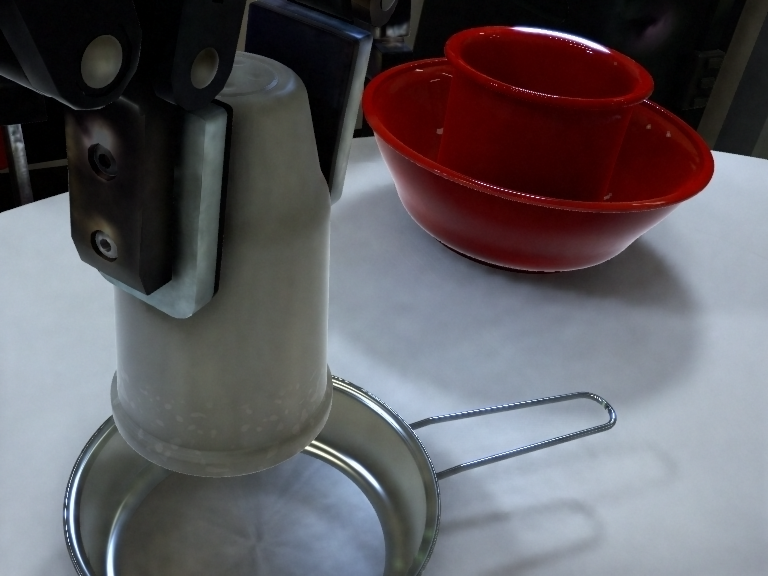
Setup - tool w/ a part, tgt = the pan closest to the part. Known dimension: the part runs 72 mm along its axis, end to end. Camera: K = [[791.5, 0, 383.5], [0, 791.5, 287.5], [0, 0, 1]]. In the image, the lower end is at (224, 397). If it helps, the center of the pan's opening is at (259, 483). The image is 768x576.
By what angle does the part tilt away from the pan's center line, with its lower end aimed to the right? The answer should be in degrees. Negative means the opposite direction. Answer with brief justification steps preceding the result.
Lower end at (224, 397)
50 mm back along its center line: (222, 191)
If it were straight, that would be at (227, 192)
The difference has a component of 4.3 px to the left
At about 5.73 px/mm, that's 4.3 / 5.73 = 0.8 mm
Its top leans asin(0.8 / 50) = 1° that way, so its lower end points to the right
Final answer: 1
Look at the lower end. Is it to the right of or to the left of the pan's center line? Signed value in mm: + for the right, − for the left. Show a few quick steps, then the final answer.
Lower end at (224, 397), pan at (259, 483)
Gap along the axis ≈ 49.0 mm
Pushed straight in, it lands at (223, 540)
Its miss has a component of 34.7 px to the left
Scale that way ≈ 3.91 px/mm
Offset = 34.7 / 3.91 = 8.9 mm
Final answer: -8.9
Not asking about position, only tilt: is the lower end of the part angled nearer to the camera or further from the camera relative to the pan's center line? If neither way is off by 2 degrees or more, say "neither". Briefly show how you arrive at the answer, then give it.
If it were straight, the part would be seen about 46° from end-on
It's seen about 47° from end-on
Its top leans 47 - 46 = 1° further from the camera, so its lower end points nearer to the camera
Final answer: neither
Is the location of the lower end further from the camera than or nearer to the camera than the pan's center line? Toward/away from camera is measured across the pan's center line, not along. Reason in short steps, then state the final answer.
Lower end at (224, 397), pan at (259, 483)
Gap along the axis ≈ 49.0 mm
Pushed straight in, it lands at (223, 540)
Its miss has a component of 56.3 px nearer to the camera
Scale that way ≈ 3.13 px/mm
Offset = 56.3 / 3.13 = 18.0 mm
Final answer: nearer
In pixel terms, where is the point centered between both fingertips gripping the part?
(227, 242)
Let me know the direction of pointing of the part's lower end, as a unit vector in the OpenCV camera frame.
[-0.11, 0.81, 0.57]
